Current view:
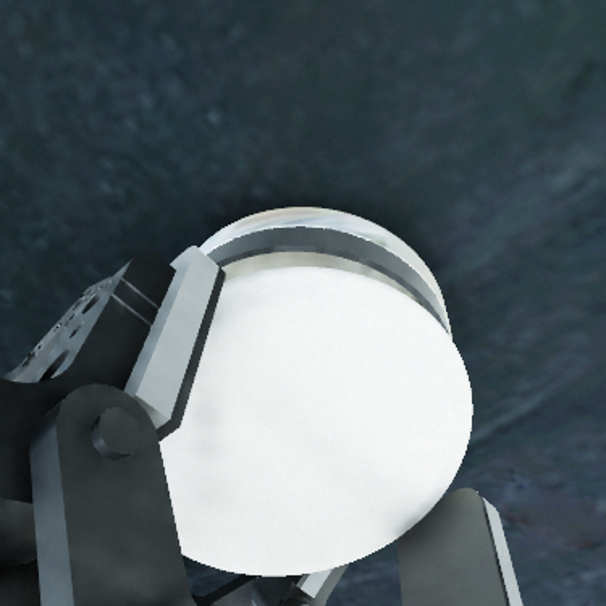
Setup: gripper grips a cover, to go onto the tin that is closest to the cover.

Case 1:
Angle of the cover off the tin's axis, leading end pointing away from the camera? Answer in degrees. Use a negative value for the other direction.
10

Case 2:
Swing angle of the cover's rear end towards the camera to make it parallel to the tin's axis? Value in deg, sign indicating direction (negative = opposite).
-10

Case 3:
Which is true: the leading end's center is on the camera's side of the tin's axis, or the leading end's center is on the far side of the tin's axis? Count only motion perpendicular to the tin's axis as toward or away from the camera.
camera's side

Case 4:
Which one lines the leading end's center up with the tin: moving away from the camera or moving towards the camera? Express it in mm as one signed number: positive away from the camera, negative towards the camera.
5.2

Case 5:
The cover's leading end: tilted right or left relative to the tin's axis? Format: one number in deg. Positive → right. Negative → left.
-10
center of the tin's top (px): x=301, y=379
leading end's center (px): x=293, y=433
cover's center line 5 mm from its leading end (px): x=296, y=449
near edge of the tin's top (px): x=317, y=245
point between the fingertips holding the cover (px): x=324, y=407
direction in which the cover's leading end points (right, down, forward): [-0.12, -0.37, 0.92]

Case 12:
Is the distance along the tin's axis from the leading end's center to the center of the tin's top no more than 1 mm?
no
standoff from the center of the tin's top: 22.4 mm
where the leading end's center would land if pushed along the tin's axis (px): x=302, y=362
